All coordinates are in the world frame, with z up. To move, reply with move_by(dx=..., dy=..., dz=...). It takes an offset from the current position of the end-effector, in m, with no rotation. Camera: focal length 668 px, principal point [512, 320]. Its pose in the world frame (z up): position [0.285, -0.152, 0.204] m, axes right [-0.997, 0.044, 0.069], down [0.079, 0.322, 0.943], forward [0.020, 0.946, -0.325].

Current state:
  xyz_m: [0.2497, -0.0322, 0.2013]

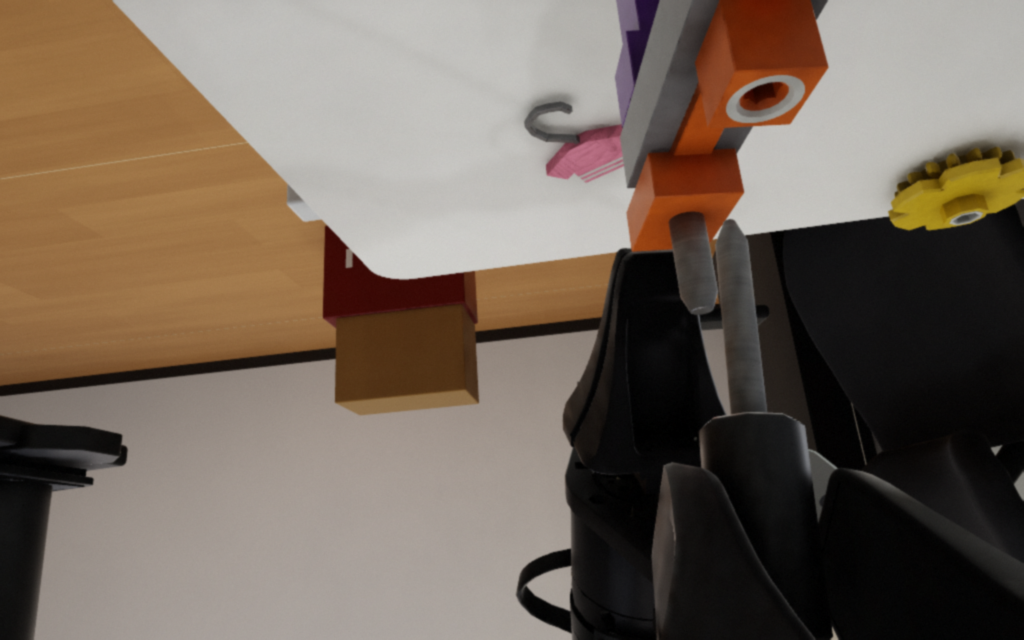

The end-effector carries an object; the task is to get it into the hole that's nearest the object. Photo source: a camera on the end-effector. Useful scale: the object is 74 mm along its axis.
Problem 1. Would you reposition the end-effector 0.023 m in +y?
move_by(dx=0.0000, dy=0.0230, dz=0.0000)
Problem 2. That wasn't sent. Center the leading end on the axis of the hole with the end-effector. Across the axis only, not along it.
move_by(dx=-0.0100, dy=-0.0047, dz=0.0000)
